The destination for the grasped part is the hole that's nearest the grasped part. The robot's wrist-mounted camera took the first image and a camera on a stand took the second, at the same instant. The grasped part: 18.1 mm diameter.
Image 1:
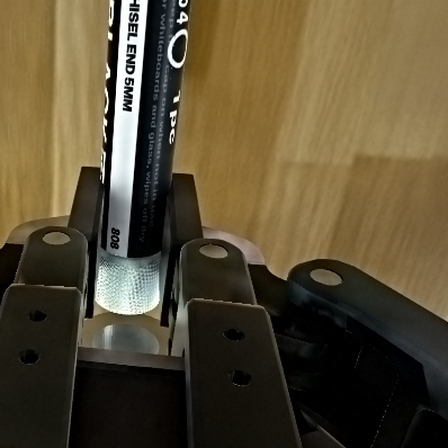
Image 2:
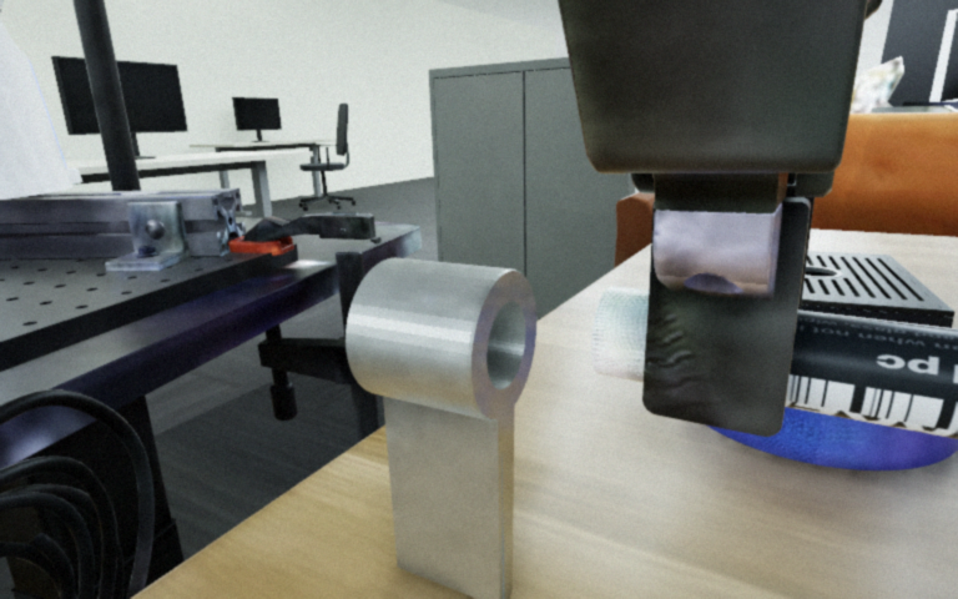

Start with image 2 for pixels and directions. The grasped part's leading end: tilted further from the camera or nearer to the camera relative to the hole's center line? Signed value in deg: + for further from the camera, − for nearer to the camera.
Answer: 1
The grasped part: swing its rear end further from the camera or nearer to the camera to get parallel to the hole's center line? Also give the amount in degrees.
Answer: 1 degree further
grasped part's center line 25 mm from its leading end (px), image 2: x=737, y=350
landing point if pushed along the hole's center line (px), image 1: x=122, y=358
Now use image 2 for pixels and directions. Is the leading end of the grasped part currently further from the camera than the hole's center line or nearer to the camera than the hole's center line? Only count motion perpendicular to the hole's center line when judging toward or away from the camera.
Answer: nearer
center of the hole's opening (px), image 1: x=125, y=343
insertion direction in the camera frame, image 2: [-0.88, -0.11, 0.46]
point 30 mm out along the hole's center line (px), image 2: x=642, y=367
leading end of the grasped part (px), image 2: x=605, y=329
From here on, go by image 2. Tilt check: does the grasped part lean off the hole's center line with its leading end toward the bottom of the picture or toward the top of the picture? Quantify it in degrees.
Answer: 1 degree up
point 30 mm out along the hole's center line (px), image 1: x=130, y=258
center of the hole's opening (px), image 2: x=507, y=345
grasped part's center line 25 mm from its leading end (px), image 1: x=132, y=213
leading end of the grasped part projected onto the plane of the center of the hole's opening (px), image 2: x=508, y=316
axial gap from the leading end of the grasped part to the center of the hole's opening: 0.022 m
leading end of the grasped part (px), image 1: x=126, y=295
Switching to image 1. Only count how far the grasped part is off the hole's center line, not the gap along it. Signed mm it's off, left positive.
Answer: 1 mm
